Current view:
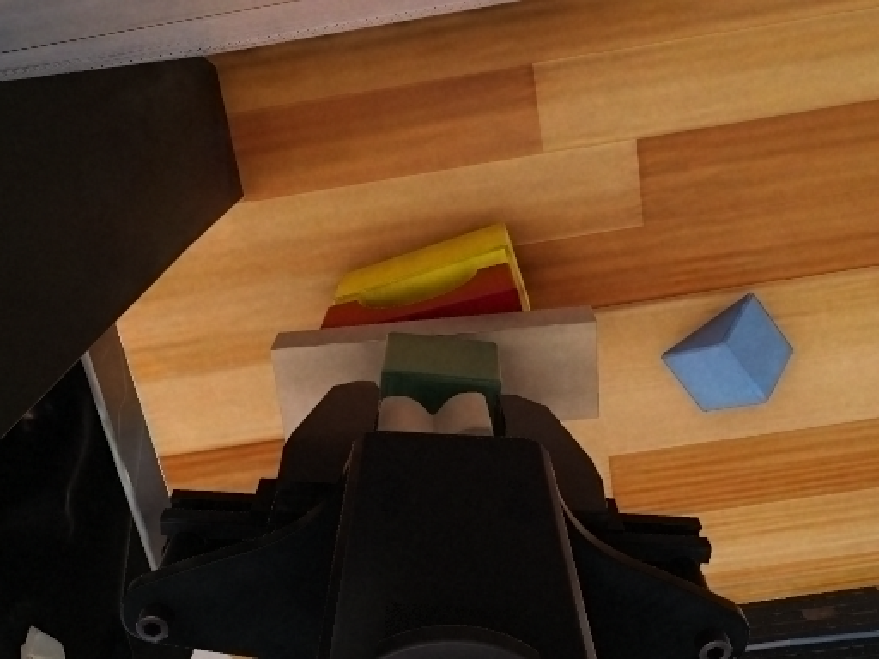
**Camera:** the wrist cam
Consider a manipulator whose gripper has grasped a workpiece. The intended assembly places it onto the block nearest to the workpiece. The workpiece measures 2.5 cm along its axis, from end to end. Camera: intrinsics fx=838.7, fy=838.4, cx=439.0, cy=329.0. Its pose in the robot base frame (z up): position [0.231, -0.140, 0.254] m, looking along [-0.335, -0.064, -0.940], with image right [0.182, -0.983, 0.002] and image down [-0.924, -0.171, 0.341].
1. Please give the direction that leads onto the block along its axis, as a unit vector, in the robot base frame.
[0.00, 0.00, -1.00]
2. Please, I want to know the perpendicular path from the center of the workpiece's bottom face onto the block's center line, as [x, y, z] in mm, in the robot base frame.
[-0.3, -0.2, 0.0]
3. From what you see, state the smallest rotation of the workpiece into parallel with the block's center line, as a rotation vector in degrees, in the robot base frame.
[1, -8, 0]
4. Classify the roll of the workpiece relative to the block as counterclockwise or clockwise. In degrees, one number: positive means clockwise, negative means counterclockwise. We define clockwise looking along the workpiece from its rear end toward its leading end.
-8
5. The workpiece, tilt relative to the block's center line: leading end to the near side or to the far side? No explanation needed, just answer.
far side
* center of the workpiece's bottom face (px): (434,443)
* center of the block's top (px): (435,431)
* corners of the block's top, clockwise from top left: (381,370), (502,383), (485,488), (371,477)
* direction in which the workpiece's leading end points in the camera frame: [-0.02, -0.21, 0.98]
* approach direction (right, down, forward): [0.00, -0.34, 0.94]
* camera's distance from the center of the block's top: 20.5 cm
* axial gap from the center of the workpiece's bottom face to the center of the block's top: 6.8 mm
